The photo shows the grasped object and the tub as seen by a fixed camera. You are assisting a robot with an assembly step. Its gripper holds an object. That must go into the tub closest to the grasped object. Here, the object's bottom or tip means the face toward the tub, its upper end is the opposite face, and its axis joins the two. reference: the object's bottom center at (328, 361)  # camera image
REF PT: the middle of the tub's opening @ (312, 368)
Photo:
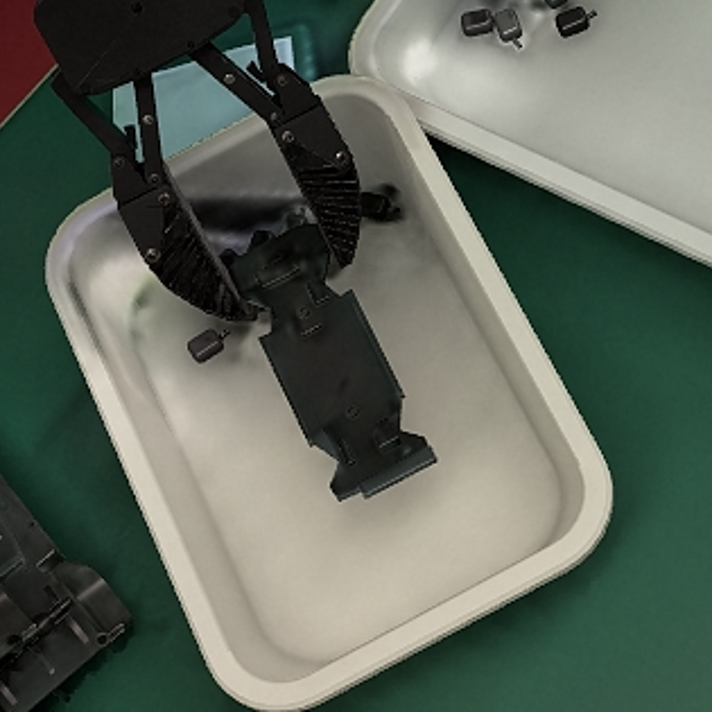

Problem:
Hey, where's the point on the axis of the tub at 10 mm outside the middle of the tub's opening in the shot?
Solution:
(305, 359)

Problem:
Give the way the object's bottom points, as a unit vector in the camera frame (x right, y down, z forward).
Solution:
[0.19, 0.43, 0.88]

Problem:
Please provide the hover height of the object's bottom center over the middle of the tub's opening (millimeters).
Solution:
8.9

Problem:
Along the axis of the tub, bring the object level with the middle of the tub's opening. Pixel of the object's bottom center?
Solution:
(334, 369)

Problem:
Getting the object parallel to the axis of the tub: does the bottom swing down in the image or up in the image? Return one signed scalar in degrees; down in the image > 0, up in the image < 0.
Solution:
0

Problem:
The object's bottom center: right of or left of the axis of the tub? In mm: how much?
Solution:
10.0 mm right
